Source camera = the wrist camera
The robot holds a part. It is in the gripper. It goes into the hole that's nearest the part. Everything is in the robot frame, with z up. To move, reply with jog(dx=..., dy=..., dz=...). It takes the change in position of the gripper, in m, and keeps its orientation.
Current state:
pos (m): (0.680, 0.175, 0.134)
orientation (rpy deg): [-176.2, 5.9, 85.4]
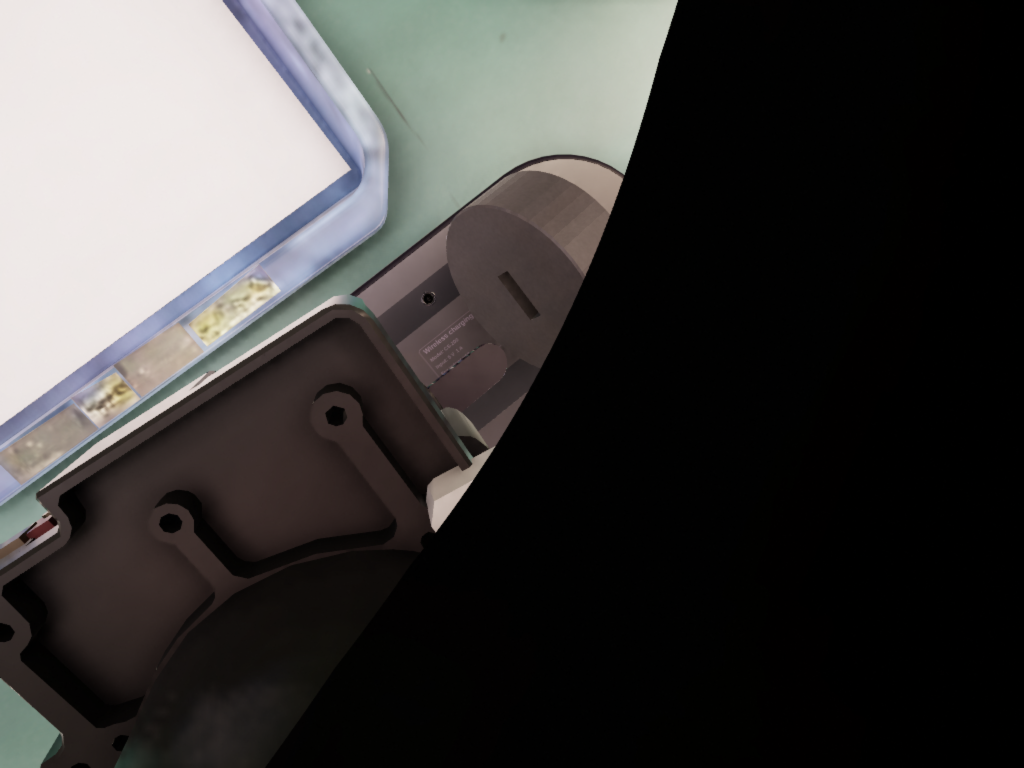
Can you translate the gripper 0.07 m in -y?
jog(dx=0.000, dy=-0.070, dz=0.000)

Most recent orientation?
[-176.2, 5.9, 85.4]
